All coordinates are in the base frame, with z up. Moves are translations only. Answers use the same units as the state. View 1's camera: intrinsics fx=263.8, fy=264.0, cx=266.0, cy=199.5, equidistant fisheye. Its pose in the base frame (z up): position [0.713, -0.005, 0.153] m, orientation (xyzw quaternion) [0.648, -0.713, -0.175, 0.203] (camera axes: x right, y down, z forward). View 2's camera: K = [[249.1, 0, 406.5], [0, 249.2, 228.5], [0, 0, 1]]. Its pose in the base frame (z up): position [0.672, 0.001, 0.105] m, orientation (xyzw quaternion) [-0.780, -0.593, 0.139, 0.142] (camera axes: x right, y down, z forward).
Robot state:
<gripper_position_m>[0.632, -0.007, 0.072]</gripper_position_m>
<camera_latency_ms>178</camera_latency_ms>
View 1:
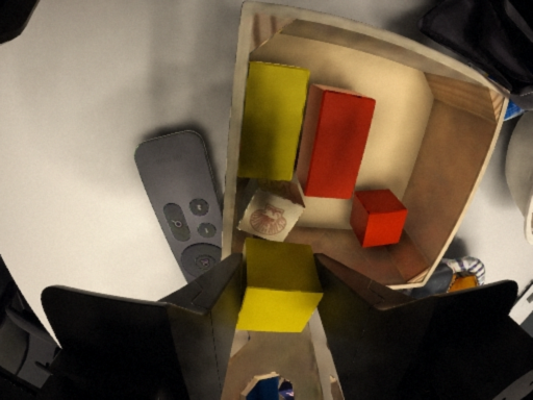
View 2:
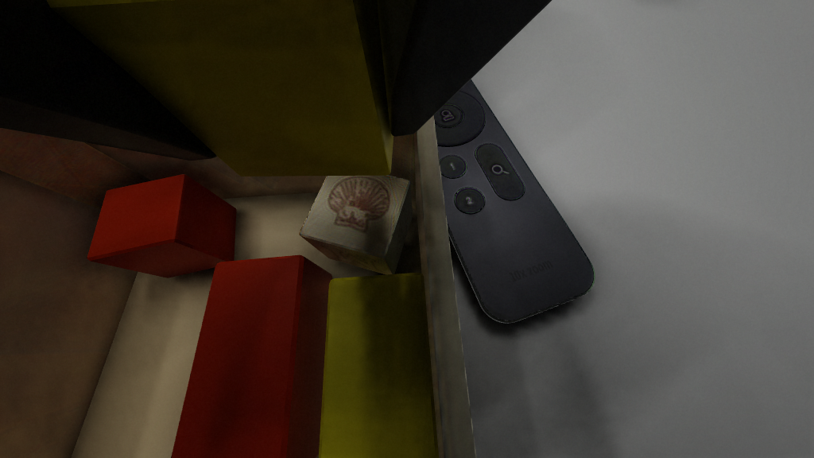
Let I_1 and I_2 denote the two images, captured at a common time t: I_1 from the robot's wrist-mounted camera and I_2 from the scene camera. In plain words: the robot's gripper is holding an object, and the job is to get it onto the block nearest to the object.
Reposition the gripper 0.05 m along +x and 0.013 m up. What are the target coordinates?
[0.682, -0.007, 0.085]

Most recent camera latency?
178 ms
